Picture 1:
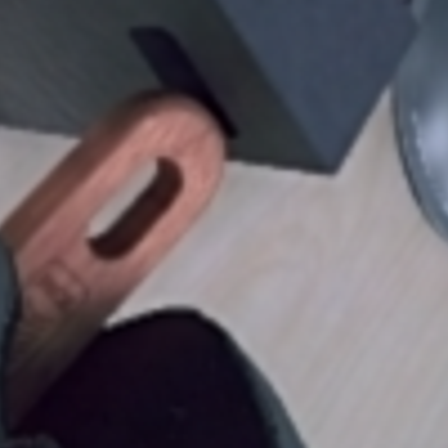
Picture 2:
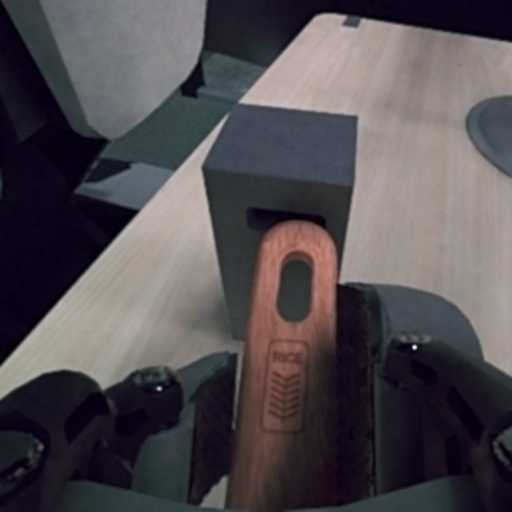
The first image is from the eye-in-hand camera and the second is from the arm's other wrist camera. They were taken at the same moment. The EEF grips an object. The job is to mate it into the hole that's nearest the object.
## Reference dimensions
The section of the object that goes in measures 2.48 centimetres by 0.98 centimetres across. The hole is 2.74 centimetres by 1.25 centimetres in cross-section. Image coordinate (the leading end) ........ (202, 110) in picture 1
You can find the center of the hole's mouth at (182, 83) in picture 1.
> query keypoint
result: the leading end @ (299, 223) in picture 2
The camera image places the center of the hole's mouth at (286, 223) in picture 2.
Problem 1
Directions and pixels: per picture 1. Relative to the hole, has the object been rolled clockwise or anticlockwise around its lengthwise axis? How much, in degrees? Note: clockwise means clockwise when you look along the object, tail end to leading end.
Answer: Clockwise, 2°
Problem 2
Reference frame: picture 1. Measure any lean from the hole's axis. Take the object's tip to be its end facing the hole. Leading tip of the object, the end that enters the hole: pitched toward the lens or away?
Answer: Toward the lens
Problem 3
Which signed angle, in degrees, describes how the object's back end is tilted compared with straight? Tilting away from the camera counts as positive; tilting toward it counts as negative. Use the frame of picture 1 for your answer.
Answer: +17°
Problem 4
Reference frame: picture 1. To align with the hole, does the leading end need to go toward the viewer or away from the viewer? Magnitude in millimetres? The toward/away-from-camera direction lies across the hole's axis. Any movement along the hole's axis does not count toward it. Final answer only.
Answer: Toward, 0.3 mm
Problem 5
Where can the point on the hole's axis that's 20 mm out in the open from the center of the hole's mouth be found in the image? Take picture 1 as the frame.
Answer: (119, 165)
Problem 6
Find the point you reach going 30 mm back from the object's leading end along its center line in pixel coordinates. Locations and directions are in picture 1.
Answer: (84, 237)
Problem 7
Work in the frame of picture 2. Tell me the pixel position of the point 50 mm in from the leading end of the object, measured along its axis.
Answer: (286, 407)
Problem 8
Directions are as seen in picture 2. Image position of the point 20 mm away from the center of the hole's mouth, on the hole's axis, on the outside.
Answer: (274, 275)
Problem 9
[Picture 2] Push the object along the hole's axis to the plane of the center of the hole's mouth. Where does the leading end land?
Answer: (300, 219)
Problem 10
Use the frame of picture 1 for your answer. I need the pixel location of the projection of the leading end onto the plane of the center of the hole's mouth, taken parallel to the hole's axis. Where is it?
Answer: (207, 103)
